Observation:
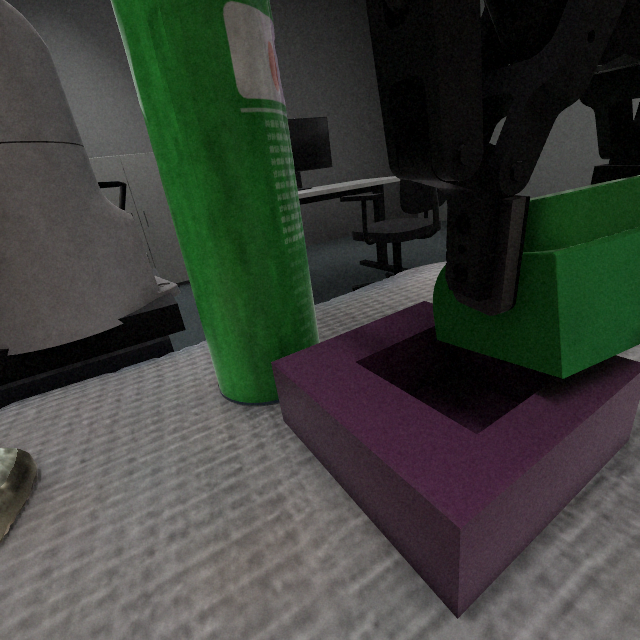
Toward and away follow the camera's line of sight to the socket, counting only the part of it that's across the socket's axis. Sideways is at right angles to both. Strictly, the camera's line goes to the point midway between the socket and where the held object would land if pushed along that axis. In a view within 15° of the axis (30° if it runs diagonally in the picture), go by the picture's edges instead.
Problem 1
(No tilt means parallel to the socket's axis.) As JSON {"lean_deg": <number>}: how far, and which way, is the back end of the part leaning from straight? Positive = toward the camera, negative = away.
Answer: {"lean_deg": -6}
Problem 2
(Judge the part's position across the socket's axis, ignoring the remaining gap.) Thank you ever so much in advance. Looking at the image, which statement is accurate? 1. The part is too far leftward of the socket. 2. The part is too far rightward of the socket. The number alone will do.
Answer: 2
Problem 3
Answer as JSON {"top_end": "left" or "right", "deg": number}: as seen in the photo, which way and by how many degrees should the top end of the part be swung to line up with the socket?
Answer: {"top_end": "right", "deg": 8}
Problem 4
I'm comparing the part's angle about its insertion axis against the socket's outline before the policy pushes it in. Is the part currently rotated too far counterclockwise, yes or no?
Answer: No.
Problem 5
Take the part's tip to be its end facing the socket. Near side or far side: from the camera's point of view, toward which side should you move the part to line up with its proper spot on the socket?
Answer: Near side
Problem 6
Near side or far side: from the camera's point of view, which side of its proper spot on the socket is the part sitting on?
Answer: Far side
